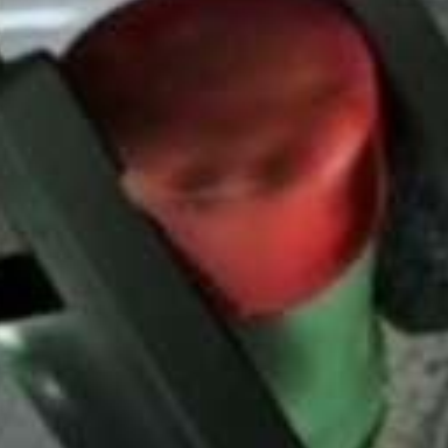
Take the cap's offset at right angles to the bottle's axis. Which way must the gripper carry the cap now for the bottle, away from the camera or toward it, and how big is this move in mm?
Away from the camera, 3 mm.
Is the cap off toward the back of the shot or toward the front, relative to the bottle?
Toward the front
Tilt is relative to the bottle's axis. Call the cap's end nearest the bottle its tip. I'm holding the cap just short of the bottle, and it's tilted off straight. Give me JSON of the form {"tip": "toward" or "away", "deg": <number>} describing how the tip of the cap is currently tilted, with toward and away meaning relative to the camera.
{"tip": "toward", "deg": 7}
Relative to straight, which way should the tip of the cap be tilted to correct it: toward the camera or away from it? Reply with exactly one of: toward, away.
away
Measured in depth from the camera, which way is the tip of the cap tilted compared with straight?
Toward the camera
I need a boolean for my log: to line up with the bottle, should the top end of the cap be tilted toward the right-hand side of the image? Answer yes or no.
yes
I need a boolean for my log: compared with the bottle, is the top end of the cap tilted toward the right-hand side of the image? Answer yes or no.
no
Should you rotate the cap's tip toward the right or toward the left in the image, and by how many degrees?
Toward the left, 8°
